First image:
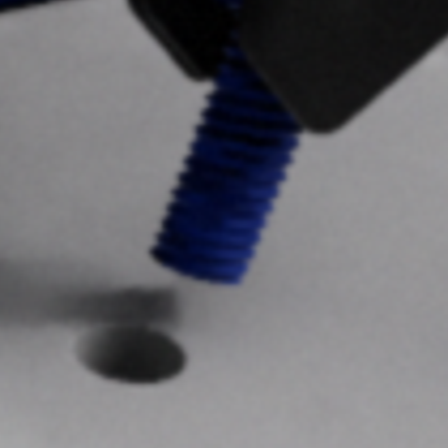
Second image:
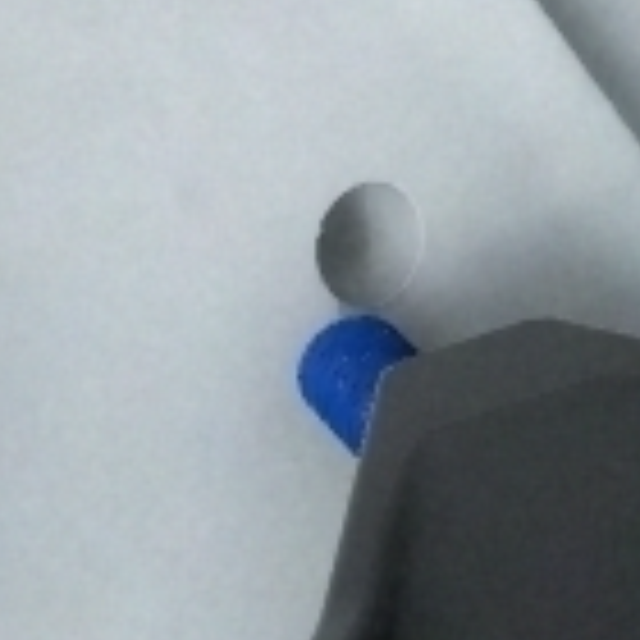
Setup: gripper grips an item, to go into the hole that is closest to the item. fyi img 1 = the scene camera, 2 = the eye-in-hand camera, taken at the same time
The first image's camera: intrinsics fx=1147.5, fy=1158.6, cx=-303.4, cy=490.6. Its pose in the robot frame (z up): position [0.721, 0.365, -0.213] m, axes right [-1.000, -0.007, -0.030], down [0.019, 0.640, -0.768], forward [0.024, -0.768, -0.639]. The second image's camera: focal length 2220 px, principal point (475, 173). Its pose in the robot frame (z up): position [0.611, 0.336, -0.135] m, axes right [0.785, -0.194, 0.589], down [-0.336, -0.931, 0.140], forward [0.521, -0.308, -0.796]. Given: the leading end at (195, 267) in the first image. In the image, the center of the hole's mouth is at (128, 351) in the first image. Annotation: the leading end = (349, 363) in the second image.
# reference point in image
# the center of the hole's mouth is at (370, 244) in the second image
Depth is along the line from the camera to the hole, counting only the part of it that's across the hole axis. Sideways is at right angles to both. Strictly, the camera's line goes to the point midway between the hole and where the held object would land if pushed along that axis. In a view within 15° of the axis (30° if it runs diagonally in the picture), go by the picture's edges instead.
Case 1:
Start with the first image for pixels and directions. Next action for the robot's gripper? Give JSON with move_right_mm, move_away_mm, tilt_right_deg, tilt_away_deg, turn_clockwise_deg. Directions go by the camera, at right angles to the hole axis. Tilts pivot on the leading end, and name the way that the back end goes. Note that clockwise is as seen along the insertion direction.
{"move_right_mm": -3.5, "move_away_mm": -7.9, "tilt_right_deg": -6, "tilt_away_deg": -13, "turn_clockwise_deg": 0}
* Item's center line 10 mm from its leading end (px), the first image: (241, 150)
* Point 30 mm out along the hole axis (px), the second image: (638, 325)
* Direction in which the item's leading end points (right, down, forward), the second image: [-0.46, -0.36, 0.81]
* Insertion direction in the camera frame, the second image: [-0.59, -0.14, 0.80]
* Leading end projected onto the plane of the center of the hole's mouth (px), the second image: (315, 350)
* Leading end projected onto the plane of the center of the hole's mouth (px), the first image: (183, 313)
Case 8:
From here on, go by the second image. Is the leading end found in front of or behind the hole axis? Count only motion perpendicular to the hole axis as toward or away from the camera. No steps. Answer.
In front
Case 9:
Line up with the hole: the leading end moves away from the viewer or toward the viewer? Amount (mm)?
2 mm away
